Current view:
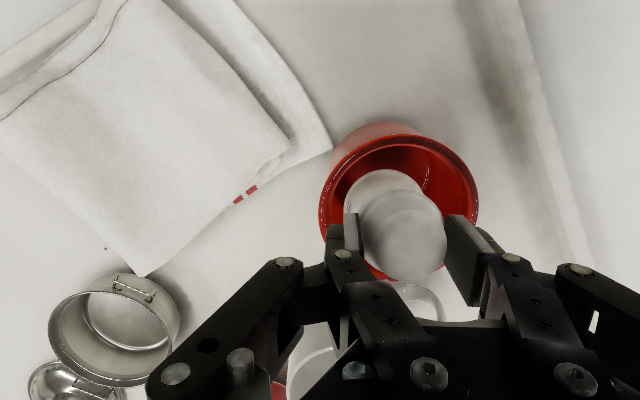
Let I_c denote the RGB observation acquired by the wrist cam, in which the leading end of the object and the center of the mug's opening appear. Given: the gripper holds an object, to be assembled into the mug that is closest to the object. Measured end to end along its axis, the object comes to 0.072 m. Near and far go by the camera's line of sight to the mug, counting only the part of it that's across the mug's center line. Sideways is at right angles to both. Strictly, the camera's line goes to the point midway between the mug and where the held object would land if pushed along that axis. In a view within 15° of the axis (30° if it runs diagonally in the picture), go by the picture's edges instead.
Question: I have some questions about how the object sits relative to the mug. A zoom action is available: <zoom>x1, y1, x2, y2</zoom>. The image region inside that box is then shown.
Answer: <zoom>210, 60, 510, 360</zoom>
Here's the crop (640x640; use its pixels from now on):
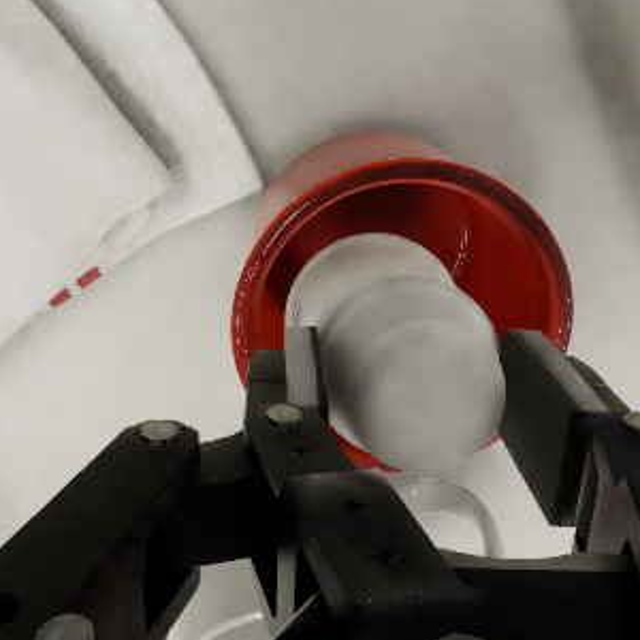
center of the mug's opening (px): [399, 329]
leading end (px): [371, 319]
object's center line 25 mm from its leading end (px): [387, 341]
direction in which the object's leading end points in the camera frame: [0.02, -0.18, 0.98]
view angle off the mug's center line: 26 degrees
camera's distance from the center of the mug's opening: 22.7 cm
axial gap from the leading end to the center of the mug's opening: 4 mm
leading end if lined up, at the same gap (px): [402, 336]
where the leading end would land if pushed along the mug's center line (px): [369, 312]
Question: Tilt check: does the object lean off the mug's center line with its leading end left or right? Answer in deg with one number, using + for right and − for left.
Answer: -4
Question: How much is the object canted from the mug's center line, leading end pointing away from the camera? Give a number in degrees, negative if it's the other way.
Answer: +11
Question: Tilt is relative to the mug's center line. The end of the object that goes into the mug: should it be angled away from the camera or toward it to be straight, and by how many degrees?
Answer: Toward the camera, 11°
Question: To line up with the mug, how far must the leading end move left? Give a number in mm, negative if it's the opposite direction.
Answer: -6
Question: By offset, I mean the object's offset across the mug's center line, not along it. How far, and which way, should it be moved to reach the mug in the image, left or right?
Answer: 6 mm right
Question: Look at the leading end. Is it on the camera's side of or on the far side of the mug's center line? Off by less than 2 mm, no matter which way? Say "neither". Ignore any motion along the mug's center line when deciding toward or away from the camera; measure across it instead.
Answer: camera's side
